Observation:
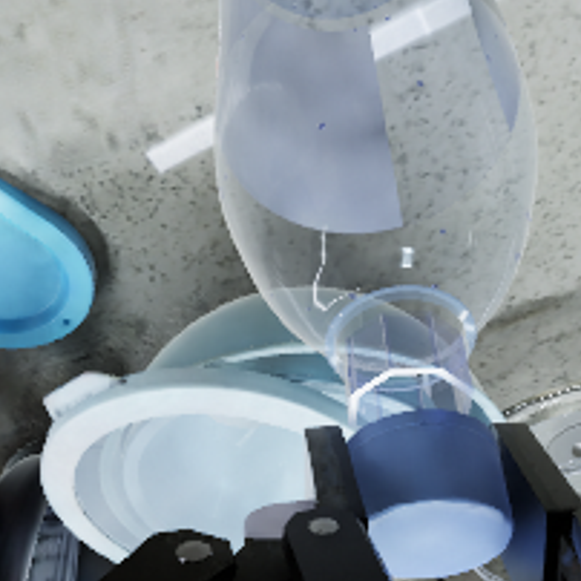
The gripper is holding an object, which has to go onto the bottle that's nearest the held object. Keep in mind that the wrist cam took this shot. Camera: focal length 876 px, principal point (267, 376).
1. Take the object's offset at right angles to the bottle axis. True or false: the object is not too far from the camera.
False
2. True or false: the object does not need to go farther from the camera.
True
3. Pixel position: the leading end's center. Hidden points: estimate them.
(417, 456)
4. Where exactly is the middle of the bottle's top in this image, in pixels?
(410, 408)
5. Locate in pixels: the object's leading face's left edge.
(339, 466)
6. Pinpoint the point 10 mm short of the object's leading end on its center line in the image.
(424, 501)
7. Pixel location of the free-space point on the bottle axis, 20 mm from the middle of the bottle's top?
(423, 497)
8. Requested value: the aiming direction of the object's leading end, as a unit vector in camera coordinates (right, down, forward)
[-0.02, -0.77, 0.64]
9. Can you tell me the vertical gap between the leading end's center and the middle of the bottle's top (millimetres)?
7.2 mm
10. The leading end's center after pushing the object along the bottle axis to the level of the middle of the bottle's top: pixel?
(412, 426)
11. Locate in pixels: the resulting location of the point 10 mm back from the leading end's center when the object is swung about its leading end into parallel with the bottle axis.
(424, 500)
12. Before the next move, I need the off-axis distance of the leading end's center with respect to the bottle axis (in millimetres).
5.6 mm
